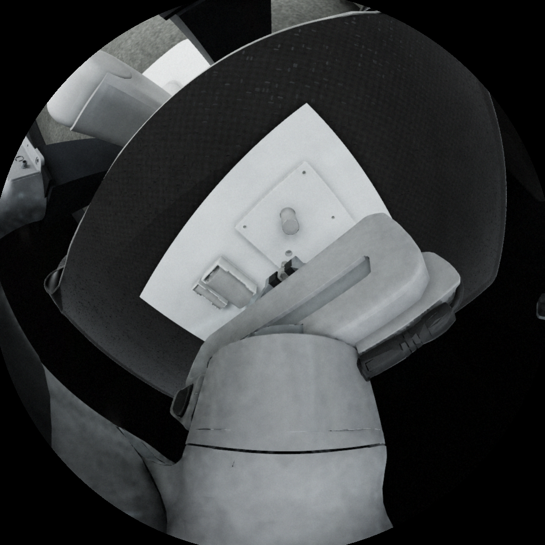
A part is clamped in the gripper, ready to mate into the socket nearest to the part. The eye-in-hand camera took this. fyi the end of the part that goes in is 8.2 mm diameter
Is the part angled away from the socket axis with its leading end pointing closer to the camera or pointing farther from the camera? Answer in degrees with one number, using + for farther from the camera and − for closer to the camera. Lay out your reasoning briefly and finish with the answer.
Leading end at (285, 264)
20 mm back along its center line: (284, 272)
If it were straight, that would be at (285, 274)
The difference has a component of 1.8 px closer to the camera
At about 0.82 px/mm, that's 1.8 / 0.82 = 2.2 mm
Its back end leans asin(2.2 / 20) = 6° that way, so its leading end points farther from the camera
=> 6
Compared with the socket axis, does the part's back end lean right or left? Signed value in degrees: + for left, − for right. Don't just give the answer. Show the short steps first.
Leading end at (285, 264)
20 mm back along its center line: (284, 272)
If it were straight, that would be at (285, 274)
The difference has a component of 1.5 px left
At about 0.98 px/mm, that's 1.5 / 0.98 = 1.5 mm
Its back end leans asin(1.5 / 20) = 4° that way, so its leading end points right
=> 4
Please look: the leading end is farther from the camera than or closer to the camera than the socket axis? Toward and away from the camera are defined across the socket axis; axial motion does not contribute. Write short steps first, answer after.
Leading end at (285, 264), socket at (288, 253)
Gap along the axis ≈ 27.5 mm
Pushed straight in, it lands at (283, 252)
Its miss has a component of 1.5 px closer to the camera
Scale that way ≈ 0.72 px/mm
Offset = 1.5 / 0.72 = 2.1 mm
=> Closer
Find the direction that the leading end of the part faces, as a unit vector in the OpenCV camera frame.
[0.10, -0.46, 0.88]
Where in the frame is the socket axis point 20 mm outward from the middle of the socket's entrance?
(290, 261)
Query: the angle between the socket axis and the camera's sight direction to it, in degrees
28
